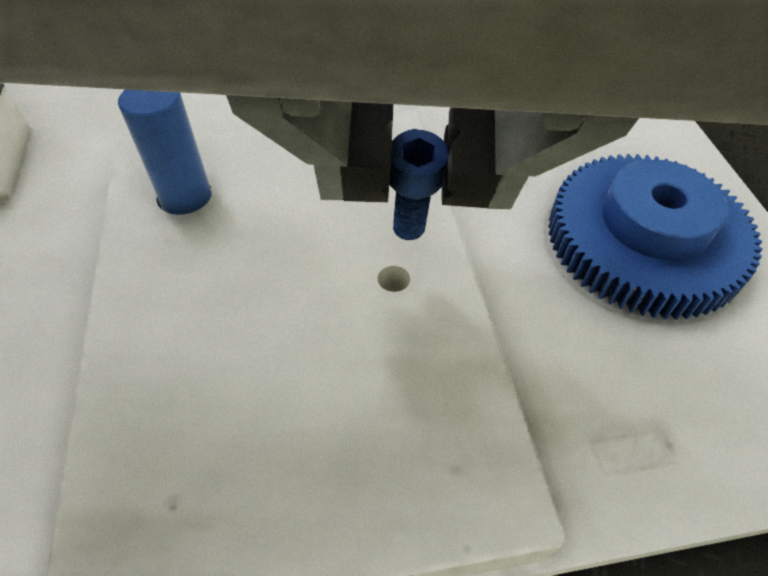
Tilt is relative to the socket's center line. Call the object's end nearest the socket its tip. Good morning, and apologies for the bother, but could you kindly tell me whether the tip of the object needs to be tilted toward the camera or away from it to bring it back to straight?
Toward
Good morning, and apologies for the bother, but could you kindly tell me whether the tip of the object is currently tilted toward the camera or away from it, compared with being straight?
Away
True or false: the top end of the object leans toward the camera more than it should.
True
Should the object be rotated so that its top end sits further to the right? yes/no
no
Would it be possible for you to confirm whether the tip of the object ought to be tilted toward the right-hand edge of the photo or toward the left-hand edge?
It ought to be tilted toward the right-hand edge.
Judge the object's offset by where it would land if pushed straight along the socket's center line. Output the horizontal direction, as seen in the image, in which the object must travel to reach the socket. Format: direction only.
left
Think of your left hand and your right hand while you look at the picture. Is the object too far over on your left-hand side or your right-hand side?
It's too far over on the right-hand side.
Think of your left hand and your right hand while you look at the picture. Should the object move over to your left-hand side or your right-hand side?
It should move over to the left-hand side.
